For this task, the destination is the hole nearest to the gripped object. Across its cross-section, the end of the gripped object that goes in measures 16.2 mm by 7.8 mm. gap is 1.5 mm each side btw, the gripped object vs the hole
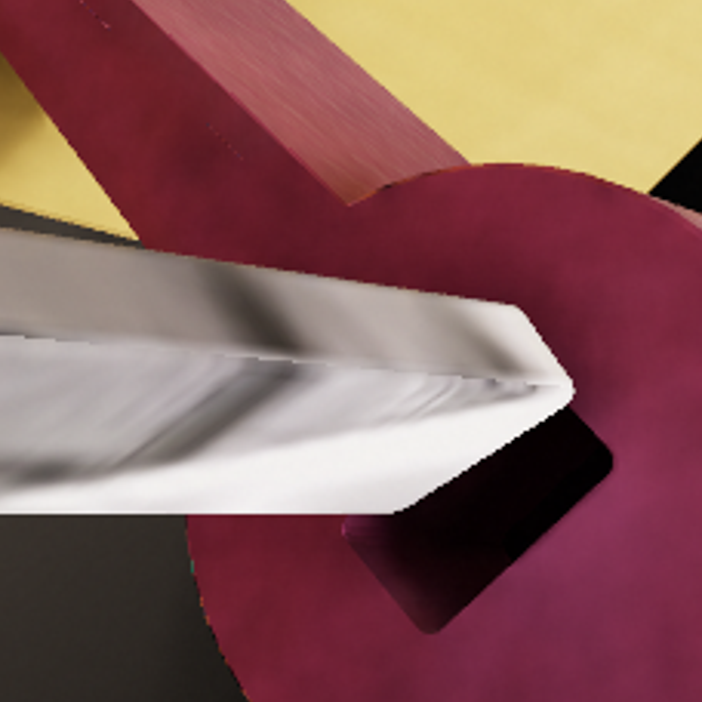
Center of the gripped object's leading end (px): [464, 409]
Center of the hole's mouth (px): [471, 496]
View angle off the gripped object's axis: 24°
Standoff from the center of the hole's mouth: 2.5 mm
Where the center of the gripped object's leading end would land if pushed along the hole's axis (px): [481, 412]
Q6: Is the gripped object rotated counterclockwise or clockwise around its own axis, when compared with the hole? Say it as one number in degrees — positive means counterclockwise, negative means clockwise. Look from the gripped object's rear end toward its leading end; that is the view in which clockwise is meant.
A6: -10
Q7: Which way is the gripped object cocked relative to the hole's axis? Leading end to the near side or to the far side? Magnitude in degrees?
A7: Far side, 3°
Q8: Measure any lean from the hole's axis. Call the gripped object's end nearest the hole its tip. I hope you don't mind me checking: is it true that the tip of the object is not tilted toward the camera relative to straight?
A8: Yes
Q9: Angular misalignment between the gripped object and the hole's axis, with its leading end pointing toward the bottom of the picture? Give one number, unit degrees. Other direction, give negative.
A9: -3
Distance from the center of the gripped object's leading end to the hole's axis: 6.1 mm
